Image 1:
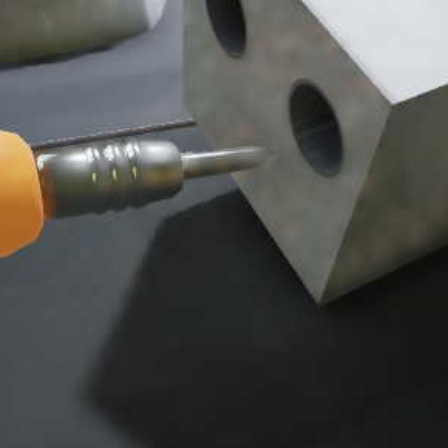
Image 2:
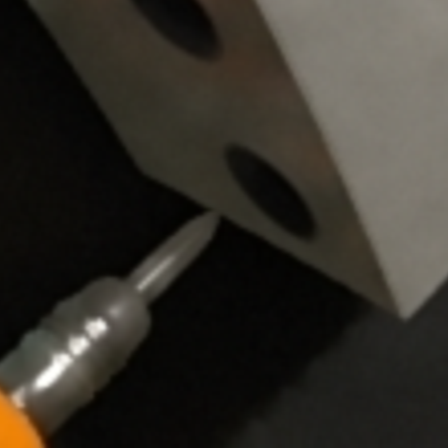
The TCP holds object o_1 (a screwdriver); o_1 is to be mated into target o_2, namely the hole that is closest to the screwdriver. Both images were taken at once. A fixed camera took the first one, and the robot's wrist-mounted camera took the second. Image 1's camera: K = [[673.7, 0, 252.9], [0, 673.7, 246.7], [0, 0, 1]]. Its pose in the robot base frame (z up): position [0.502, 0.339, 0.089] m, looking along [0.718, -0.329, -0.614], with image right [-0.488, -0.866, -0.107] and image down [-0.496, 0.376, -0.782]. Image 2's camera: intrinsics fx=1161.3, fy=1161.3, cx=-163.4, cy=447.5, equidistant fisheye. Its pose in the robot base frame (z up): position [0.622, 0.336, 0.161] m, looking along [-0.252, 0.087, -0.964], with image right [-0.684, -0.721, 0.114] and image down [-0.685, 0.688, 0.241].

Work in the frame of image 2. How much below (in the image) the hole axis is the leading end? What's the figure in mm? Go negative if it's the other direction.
-2.6
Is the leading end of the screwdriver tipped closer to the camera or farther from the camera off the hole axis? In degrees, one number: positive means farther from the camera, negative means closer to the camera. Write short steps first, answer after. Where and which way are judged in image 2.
If it were straight, the screwdriver would be seen about 73° from end-on
It's seen about 61° from end-on
Its back end leans 73 - 61 = 12° closer to the camera, so its leading end points farther from the camera
Answer: 12
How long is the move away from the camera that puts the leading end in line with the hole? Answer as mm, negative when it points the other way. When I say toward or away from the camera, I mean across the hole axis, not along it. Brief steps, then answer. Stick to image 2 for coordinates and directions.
Image 2: leading end at [217, 213], hole at [270, 193]
Image 1: leading end at [276, 154], hole at [314, 129]
Let g be the gap along the axis, d the offset away from image 2's camera, and s the offset downward in image 2
s ≈ -2.6 mm
In image 2 it looks 6.1 mm out along the axis: 0.94 g + 0.33 d = 6.1
In image 1 it looks 1.4 mm across the axis (down is positive): 0.98 d + 0.22 s = 1.4
Solving: g = 5.8 mm, d = 2.0 mm
Answer: -2.0
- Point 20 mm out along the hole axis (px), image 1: [193, 175]
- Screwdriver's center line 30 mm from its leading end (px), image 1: [74, 181]
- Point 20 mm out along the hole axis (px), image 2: [150, 311]
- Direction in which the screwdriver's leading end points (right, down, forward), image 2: [0.73, -0.67, 0.13]
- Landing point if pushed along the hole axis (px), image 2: [250, 180]
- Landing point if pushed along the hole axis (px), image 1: [309, 141]
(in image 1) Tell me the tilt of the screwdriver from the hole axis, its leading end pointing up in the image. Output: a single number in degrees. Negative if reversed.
-12
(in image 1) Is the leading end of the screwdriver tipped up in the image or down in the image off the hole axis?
Down
